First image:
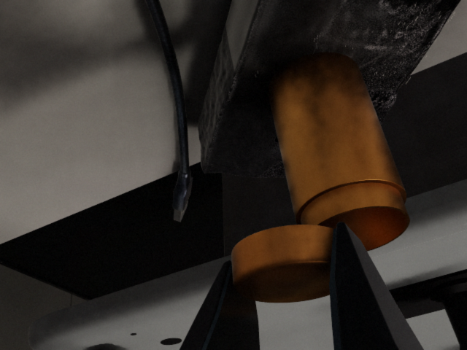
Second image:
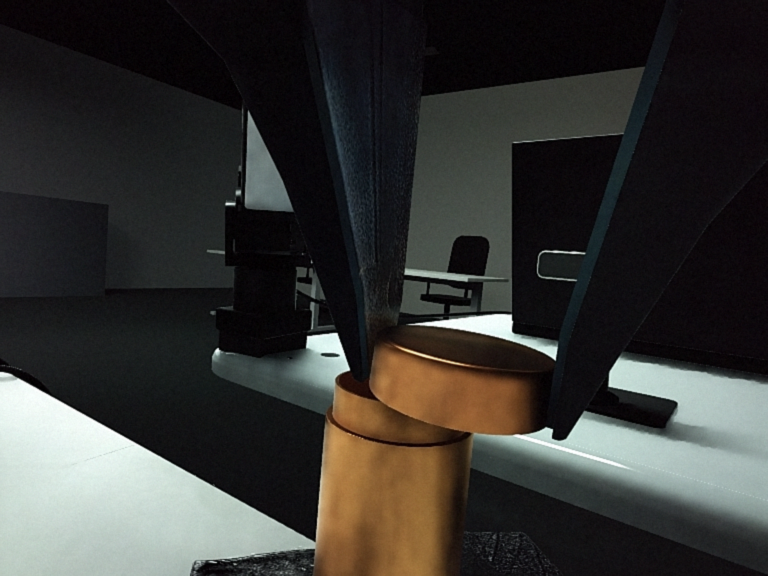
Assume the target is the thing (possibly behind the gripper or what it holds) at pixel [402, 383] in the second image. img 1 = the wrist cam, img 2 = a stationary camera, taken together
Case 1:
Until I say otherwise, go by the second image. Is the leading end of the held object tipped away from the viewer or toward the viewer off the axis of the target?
away
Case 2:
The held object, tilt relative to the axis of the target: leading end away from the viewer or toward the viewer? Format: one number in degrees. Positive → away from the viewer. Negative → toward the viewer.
2
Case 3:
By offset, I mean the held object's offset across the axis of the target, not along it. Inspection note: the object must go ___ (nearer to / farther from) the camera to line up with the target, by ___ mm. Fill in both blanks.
Farther from, 17 mm
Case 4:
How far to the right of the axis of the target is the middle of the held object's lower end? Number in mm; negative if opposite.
11
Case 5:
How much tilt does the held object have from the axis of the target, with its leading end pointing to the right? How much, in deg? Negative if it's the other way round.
-4
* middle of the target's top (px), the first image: [357, 233]
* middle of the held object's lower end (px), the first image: [289, 250]
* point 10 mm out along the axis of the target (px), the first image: [366, 264]
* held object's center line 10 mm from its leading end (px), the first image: [294, 284]
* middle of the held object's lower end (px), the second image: [457, 397]
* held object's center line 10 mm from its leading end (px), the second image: [466, 345]
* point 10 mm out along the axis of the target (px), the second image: [406, 340]
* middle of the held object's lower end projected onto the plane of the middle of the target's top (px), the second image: [455, 414]
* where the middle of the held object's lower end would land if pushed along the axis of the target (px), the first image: [287, 240]
